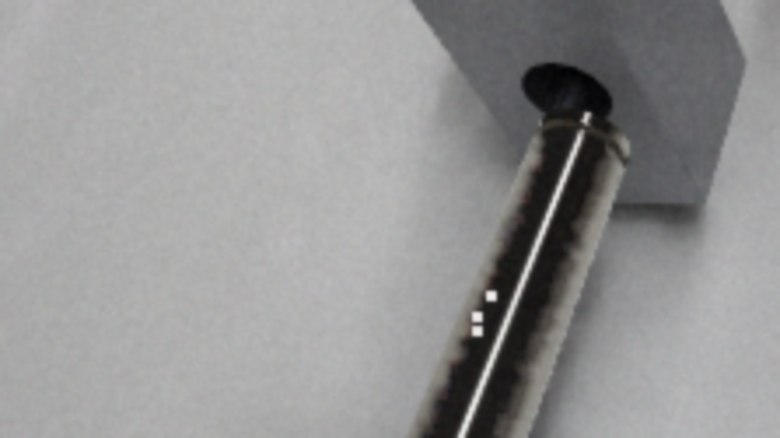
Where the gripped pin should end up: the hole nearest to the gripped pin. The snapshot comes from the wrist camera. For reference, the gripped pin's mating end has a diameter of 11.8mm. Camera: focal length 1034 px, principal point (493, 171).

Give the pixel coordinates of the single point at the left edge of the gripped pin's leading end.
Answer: (540, 120)
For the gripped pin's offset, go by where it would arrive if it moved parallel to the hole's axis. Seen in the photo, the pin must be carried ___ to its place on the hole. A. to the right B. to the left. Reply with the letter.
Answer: B
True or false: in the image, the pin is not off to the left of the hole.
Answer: True
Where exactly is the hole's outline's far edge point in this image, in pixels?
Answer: (557, 119)
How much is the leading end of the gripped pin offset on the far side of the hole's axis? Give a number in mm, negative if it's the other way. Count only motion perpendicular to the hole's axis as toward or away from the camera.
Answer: -4
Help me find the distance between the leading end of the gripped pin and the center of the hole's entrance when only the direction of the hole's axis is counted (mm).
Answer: 7 mm
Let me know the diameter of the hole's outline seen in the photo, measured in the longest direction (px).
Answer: 95 px
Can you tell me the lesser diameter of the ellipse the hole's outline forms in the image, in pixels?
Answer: 54 px
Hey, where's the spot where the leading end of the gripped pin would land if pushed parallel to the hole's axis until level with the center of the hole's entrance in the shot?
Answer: (602, 91)
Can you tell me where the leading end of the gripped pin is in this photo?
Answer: (585, 137)
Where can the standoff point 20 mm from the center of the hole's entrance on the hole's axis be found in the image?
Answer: (515, 222)
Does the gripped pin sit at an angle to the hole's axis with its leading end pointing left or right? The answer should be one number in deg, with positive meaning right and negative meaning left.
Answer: 0.7
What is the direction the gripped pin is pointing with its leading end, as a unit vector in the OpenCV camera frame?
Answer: [0.35, -0.79, 0.50]
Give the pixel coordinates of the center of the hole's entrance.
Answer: (566, 95)
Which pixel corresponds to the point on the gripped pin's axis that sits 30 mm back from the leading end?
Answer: (500, 352)
